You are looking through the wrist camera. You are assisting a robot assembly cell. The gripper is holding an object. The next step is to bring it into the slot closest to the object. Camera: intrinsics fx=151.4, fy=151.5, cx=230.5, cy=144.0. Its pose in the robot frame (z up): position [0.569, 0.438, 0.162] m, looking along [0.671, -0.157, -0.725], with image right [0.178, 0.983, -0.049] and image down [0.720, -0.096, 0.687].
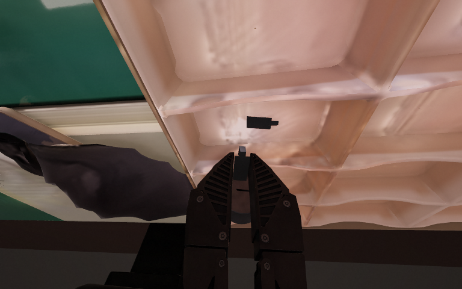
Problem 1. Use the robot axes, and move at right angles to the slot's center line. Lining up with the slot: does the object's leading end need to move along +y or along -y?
+y
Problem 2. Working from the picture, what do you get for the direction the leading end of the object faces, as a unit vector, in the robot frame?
[0.96, -0.21, 0.20]
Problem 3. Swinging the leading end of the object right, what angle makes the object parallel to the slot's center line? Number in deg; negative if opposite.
-1
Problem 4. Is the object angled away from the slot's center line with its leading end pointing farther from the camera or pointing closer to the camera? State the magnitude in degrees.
Closer, 11°
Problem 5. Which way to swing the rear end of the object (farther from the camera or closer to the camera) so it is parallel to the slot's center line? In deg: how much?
Closer, 11°
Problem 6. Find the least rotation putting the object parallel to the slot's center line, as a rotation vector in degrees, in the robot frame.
[2, 11, 0]
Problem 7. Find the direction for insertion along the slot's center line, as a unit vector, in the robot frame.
[0.98, -0.21, 0.00]
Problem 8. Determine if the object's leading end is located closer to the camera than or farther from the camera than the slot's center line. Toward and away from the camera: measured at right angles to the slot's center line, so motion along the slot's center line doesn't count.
Closer
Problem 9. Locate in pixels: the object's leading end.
(239,180)
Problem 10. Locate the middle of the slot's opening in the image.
(242,190)
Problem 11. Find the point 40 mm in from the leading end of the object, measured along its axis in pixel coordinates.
(243,148)
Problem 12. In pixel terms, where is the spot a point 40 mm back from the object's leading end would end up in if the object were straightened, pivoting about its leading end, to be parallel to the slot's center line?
(243,154)
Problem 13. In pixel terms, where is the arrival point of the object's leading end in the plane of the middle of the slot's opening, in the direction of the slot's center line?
(238,192)
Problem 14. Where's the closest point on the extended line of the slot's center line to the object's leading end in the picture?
(244,178)
